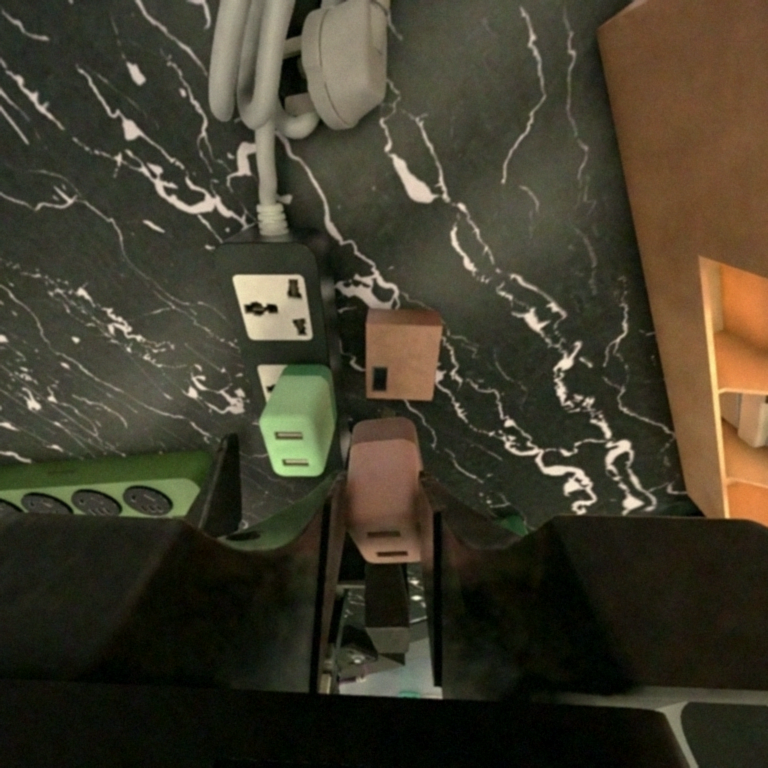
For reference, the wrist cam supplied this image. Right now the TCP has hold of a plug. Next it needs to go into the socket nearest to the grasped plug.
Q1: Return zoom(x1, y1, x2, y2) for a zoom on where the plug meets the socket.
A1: zoom(250, 320, 470, 540)
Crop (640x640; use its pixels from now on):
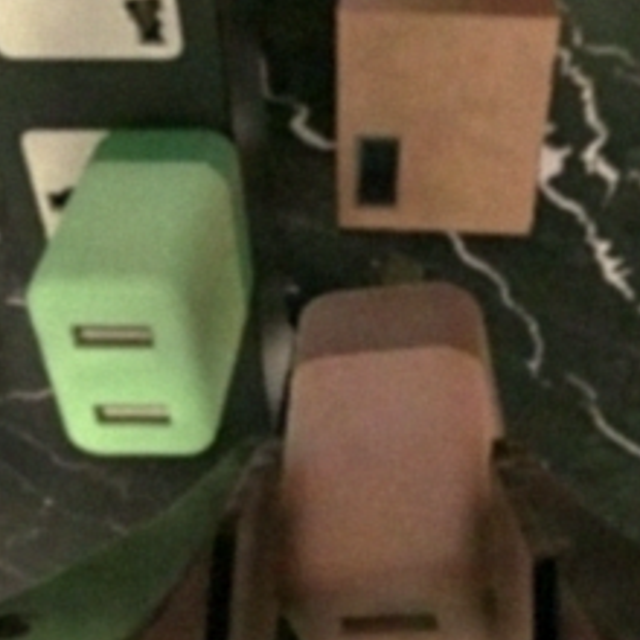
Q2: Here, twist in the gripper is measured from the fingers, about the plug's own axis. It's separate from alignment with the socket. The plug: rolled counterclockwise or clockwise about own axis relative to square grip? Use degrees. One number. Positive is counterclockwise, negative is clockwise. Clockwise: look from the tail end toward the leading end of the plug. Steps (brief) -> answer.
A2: Across its leading end, its midline runs from (391, 289) to (427, 285)
Square in the fingers, that would run from (391, 287) to (427, 287)
So it's rolled about 9° counterclockwise
Answer: +9
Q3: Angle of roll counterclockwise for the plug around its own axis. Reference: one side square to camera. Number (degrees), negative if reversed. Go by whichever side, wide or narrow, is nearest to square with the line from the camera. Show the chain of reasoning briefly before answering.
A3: Across its leading end, its midline runs from (391, 289) to (427, 285)
Square to the camera, that would run from (390, 286) to (427, 287)
So it's rolled about 11° counterclockwise
Answer: +11
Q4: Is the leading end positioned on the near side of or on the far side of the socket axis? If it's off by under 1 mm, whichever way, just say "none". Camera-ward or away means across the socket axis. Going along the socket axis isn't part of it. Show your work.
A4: Leading end at (409, 287), socket at (376, 173)
Gap along the axis ≈ 35.1 mm
Pushed straight in, it lands at (411, 173)
Its miss has a component of 1.8 px to the near side
Scale that way ≈ 4.06 px/mm
Offset = 1.8 / 4.06 = 0.4 mm
Answer: none
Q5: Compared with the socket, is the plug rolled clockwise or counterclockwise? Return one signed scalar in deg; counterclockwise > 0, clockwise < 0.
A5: +12
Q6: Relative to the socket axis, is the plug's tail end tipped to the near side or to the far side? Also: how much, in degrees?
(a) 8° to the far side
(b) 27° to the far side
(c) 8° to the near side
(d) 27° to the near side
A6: a
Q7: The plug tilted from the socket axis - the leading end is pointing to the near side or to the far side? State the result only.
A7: near side
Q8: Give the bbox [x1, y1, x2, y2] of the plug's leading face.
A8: [383, 257, 433, 315]
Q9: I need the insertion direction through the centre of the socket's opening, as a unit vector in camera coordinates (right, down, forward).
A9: [0.03, -0.57, 0.82]
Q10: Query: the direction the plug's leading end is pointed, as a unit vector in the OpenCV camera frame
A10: [0.03, -0.68, 0.73]
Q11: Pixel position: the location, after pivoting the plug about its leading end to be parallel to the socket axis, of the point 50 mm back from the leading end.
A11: (404, 542)
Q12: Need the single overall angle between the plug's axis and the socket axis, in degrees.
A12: 8°
